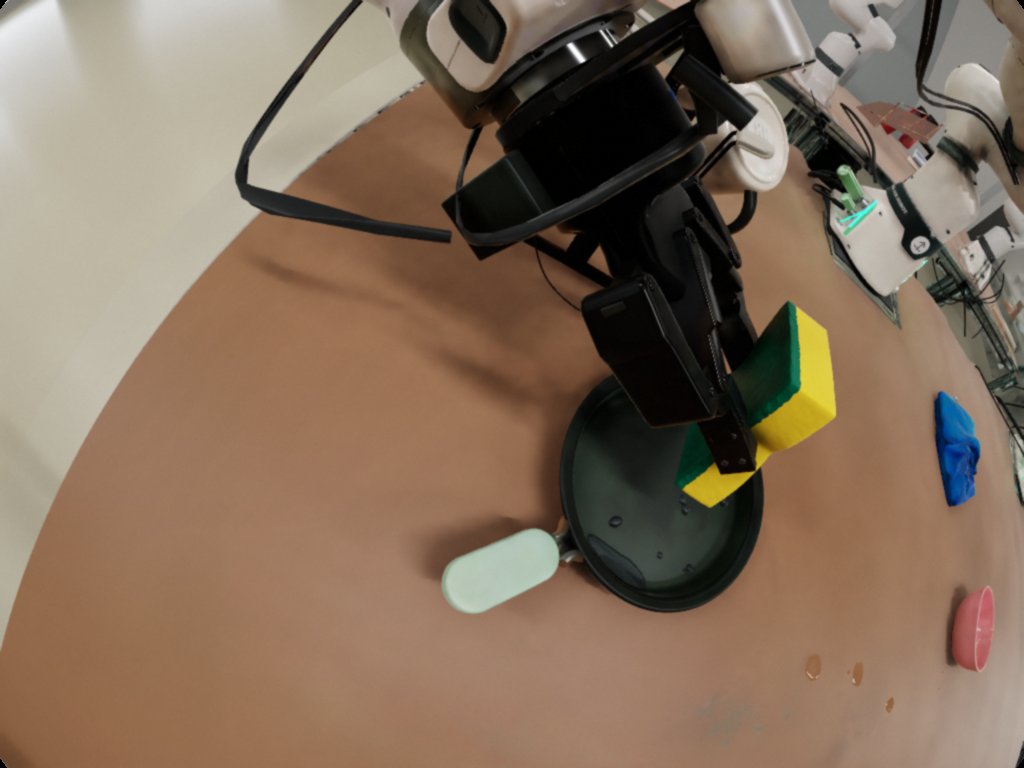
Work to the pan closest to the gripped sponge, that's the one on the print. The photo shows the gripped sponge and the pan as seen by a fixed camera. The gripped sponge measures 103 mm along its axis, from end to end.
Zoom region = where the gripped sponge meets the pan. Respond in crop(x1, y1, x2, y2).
crop(460, 260, 900, 700)
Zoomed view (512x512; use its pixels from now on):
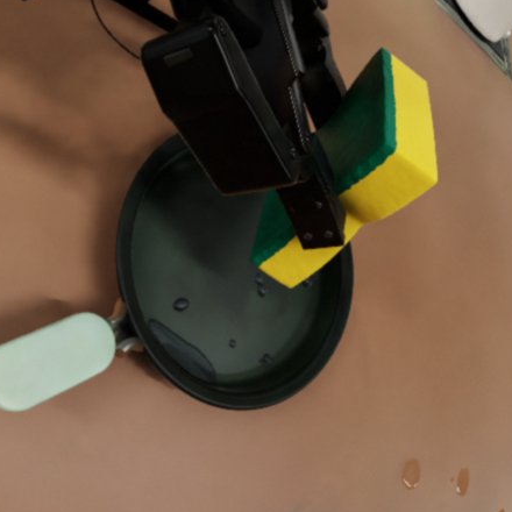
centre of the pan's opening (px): (254, 260)
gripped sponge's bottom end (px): (282, 221)
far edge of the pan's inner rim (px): (341, 227)
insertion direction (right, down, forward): [-0.27, 0.36, 0.89]
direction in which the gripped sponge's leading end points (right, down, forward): [-0.24, 0.58, 0.78]
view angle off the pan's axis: 38 degrees
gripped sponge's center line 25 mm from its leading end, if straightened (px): (312, 209)
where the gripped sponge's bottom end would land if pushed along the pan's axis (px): (261, 229)
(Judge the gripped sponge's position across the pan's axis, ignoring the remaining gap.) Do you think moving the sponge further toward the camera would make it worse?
No
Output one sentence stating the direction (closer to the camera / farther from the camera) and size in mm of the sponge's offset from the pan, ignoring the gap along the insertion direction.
The sponge is 12 mm farther from the camera.
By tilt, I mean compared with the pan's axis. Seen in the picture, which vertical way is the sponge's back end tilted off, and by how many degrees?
Up, 14°
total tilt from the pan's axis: 14 degrees
